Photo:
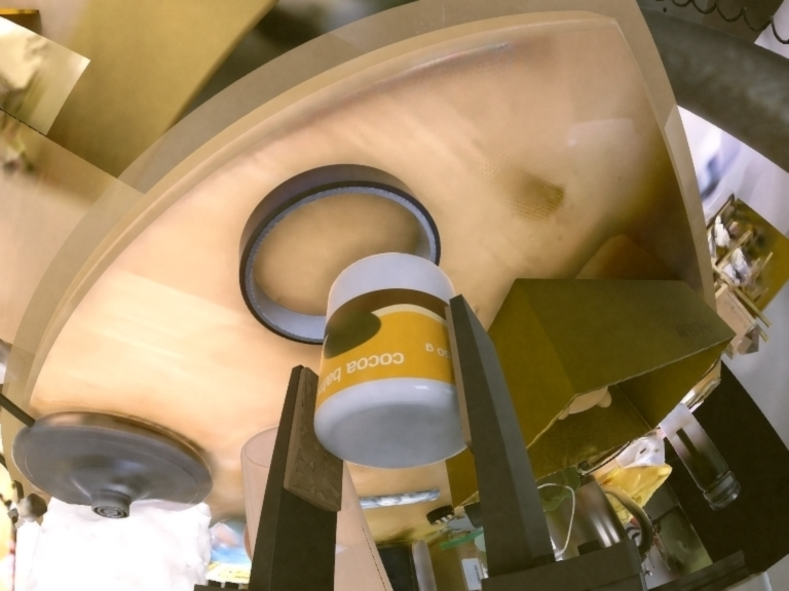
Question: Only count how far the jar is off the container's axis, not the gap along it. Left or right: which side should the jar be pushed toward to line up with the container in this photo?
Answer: left
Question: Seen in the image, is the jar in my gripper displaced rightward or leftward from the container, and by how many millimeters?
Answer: Rightward, 13 mm
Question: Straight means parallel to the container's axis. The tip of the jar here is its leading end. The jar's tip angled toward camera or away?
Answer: away
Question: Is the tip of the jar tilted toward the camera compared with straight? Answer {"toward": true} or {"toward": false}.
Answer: {"toward": false}
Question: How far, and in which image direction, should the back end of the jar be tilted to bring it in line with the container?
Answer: 15° to the right
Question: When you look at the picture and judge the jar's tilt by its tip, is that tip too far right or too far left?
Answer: The tip is too far right.
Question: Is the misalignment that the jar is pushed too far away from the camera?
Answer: Yes
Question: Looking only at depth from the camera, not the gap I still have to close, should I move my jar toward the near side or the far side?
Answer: Toward the near side.
